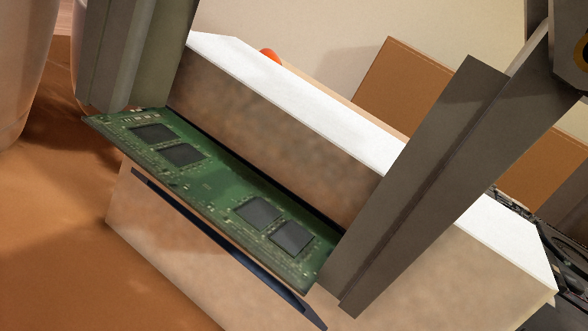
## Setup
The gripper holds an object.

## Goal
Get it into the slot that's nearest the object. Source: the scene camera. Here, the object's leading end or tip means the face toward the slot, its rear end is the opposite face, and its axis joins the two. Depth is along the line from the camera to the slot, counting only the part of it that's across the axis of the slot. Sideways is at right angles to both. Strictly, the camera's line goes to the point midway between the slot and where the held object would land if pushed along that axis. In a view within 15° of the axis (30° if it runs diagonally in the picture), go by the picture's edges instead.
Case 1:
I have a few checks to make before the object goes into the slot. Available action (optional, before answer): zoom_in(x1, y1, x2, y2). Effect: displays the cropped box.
zoom_in(100, 20, 400, 320)
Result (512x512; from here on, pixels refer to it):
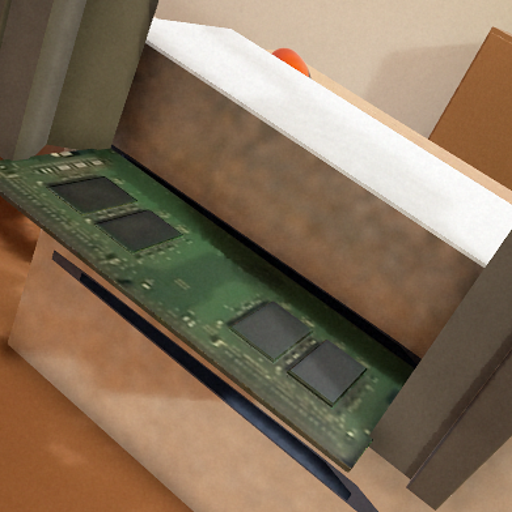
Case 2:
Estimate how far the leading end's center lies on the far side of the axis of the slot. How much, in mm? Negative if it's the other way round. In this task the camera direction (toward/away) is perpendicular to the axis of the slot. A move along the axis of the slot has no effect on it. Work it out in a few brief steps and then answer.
Leading end at (252, 252), slot at (264, 258)
Gap along the axis ≈ 4.6 mm
Pushed straight in, it lands at (266, 246)
Its miss has a component of 7.0 px towards the camera
Scale that way ≈ 4.55 px/mm
Offset = 7.0 / 4.55 = 1.5 mm
So: -1.5
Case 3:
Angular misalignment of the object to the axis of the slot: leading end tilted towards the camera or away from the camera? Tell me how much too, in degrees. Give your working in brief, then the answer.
Leading end at (252, 252)
20 mm back along its center line: (179, 285)
If it were straight, that would be at (178, 284)
The difference has a component of 0.7 px towards the camera
At about 5.14 px/mm, that's 0.7 / 5.14 = 0.1 mm
Its rear end leans asin(0.1 / 20) = 0° that way
So: 0°
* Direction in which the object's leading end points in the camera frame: [0.43, -0.23, 0.87]
